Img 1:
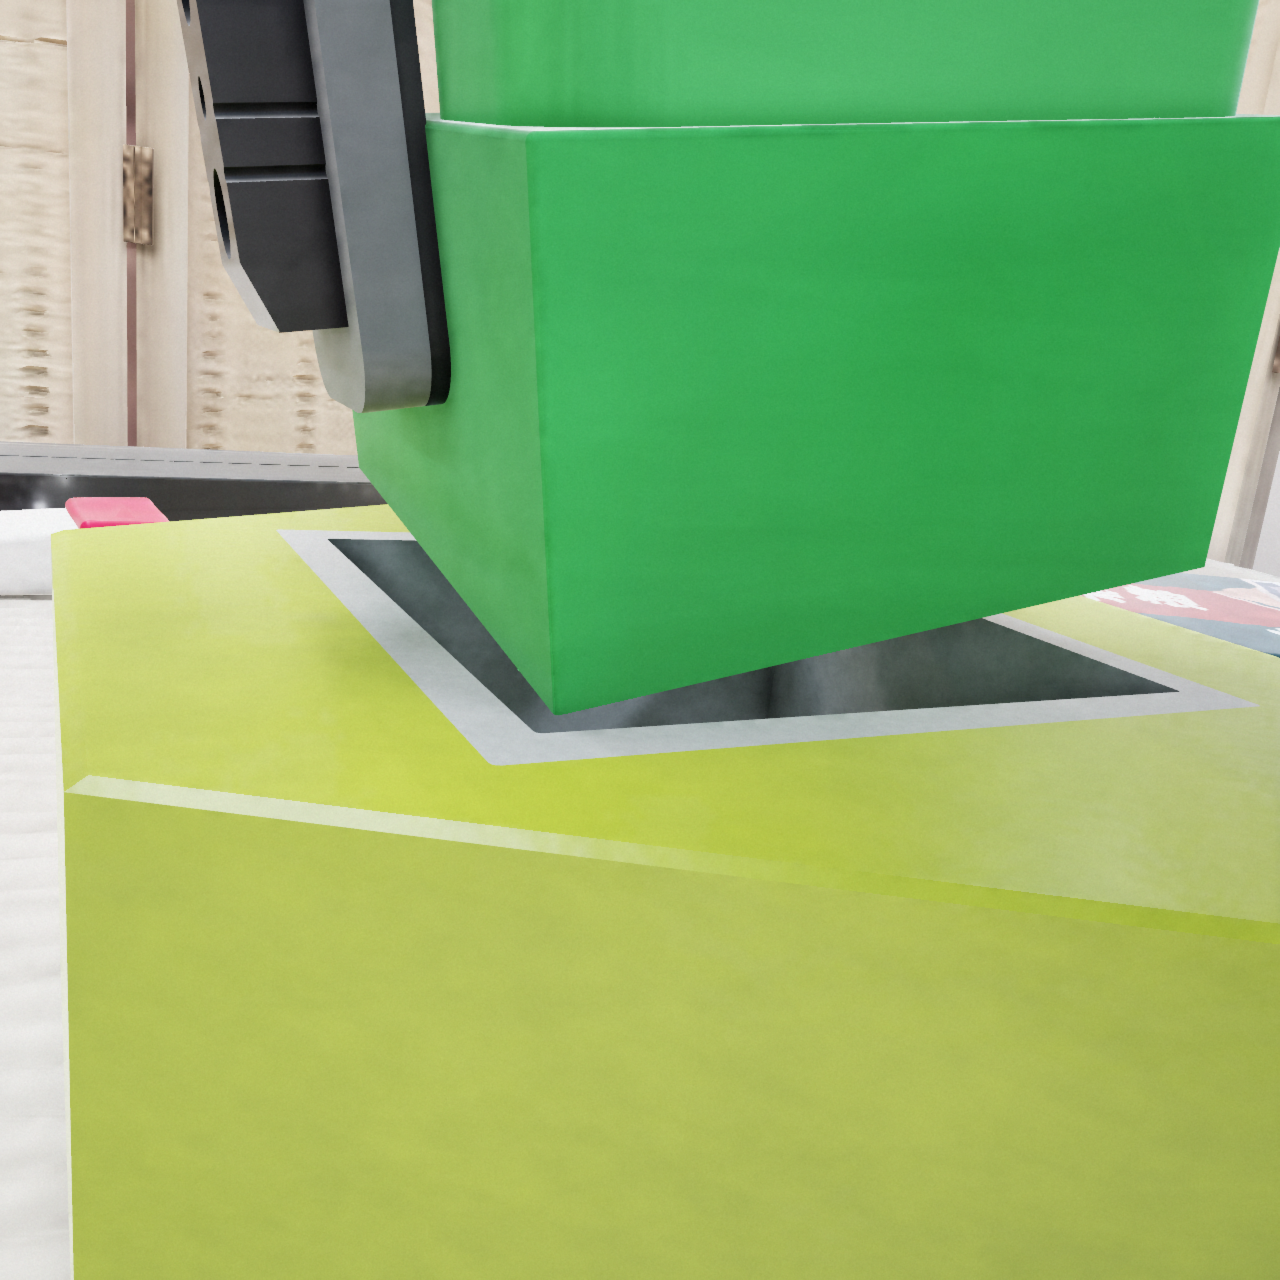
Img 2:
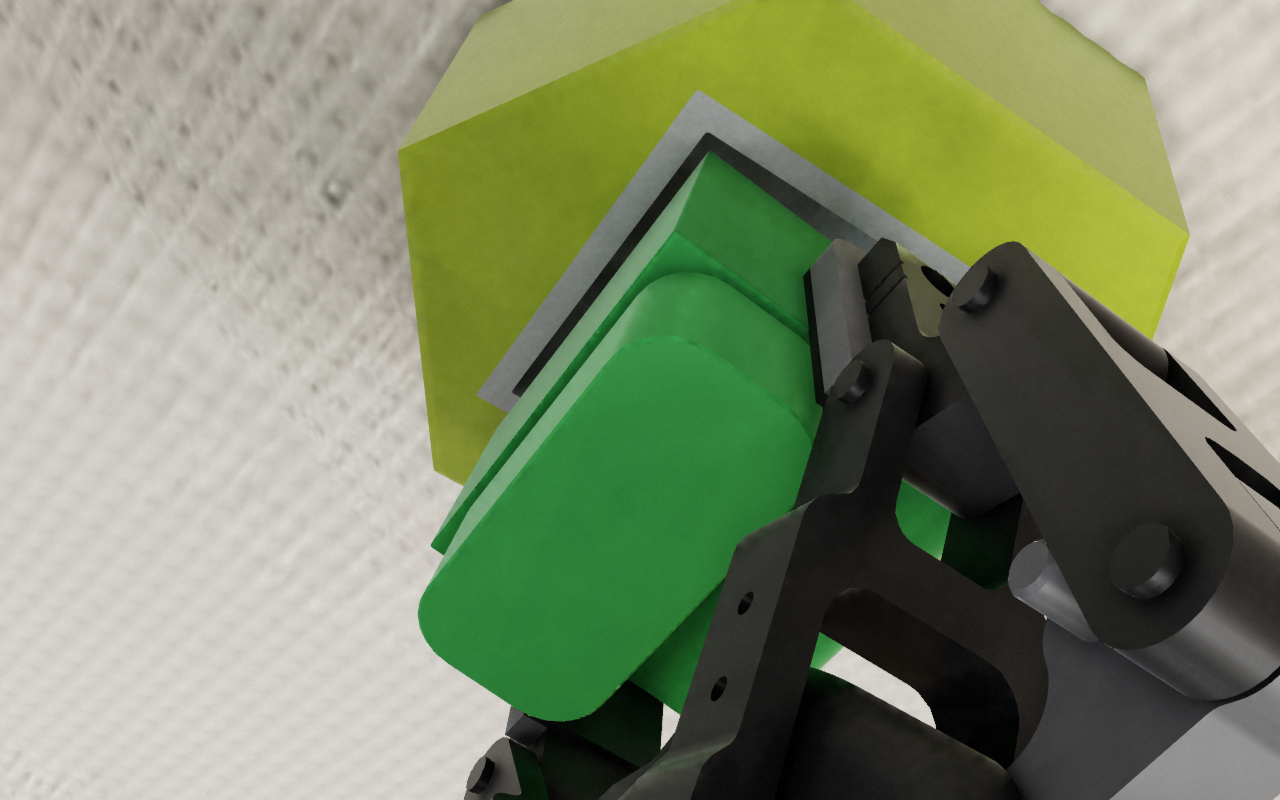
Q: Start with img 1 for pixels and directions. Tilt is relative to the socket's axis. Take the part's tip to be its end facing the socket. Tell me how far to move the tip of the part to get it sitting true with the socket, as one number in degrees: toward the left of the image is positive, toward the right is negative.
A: 5°
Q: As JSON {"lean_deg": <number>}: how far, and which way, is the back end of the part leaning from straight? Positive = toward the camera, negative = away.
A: {"lean_deg": 12}
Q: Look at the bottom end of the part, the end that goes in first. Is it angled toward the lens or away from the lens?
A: away
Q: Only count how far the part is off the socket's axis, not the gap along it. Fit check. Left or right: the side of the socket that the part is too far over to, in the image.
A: Right
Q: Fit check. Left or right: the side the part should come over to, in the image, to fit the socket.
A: Left
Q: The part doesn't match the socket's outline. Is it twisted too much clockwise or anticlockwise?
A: clockwise
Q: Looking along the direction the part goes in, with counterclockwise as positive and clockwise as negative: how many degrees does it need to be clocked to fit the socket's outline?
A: 2°
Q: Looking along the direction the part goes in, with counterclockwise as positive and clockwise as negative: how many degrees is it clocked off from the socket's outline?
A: -2°
